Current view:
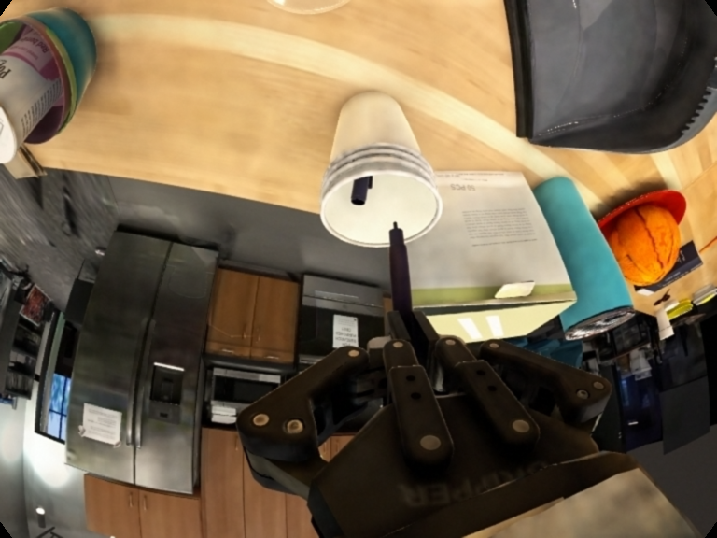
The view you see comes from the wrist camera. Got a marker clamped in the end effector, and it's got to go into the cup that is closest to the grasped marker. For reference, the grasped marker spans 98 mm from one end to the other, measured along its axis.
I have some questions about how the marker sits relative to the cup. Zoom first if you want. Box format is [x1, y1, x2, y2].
[280, 70, 540, 330]
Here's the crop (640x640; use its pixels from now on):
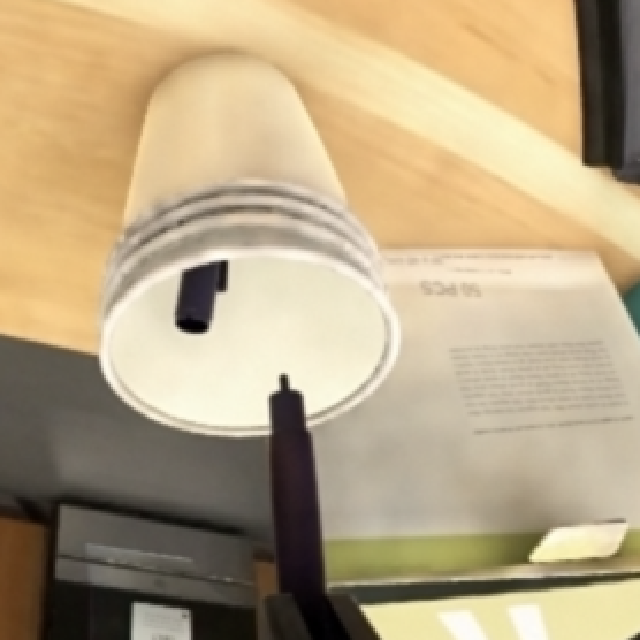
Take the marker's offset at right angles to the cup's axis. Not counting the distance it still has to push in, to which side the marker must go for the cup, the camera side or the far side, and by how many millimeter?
To the camera side, 4 mm.
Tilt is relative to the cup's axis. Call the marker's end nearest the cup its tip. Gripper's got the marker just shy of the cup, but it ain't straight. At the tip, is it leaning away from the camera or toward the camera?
Toward
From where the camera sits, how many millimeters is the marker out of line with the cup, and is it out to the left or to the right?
8 mm, to the right
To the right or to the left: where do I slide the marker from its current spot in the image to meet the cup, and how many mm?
To the left, 8 mm
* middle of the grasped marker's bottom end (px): (283, 374)
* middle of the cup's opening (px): (250, 358)
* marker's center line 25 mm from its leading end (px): (291, 459)
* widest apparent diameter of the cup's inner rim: 279 px
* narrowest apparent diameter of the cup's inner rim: 175 px
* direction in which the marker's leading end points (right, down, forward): [-0.02, -0.91, 0.41]
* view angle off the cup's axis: 52°
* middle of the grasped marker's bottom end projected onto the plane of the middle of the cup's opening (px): (282, 364)
